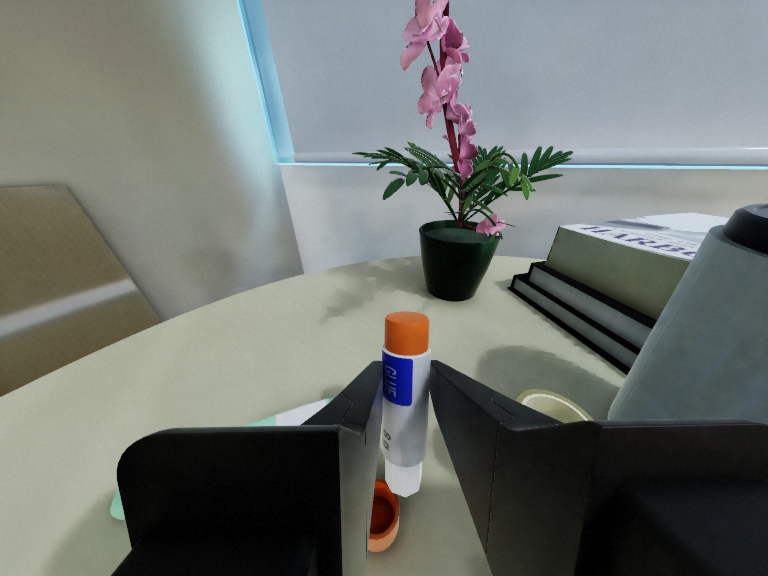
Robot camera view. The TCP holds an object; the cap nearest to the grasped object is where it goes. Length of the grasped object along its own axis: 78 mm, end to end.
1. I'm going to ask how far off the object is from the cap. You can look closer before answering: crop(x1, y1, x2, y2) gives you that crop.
crop(260, 316, 520, 576)
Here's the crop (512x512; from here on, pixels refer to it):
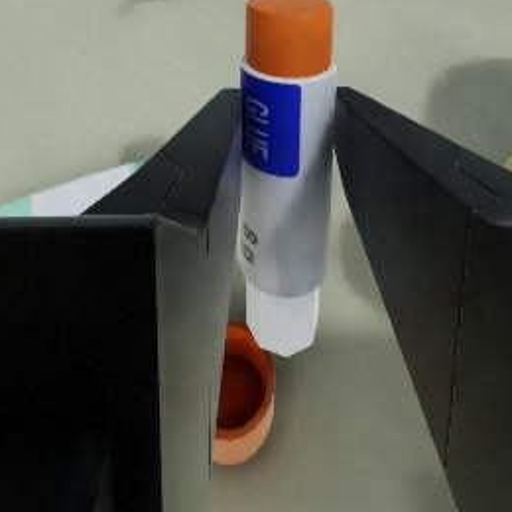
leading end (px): (282, 320)
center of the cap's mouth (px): (228, 374)
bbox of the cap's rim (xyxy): [188, 326, 268, 430]
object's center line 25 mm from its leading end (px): (284, 225)
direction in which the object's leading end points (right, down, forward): [-0.01, 0.99, 0.16]
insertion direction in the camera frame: [0.01, 0.86, 0.51]
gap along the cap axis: 0.79 cm
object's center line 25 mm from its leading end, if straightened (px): (285, 266)
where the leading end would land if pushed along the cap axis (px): (281, 334)
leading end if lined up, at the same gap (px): (227, 360)

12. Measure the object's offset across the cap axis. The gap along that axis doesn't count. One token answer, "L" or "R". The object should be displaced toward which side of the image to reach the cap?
L

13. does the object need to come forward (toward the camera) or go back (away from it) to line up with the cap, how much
forward, 7.8 mm

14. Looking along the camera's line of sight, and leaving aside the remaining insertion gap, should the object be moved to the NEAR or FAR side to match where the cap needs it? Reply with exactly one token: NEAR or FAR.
NEAR

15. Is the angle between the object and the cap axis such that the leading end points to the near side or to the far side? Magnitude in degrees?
22° to the near side

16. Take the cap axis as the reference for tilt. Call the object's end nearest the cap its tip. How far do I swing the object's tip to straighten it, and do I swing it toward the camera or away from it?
22°, away from the camera
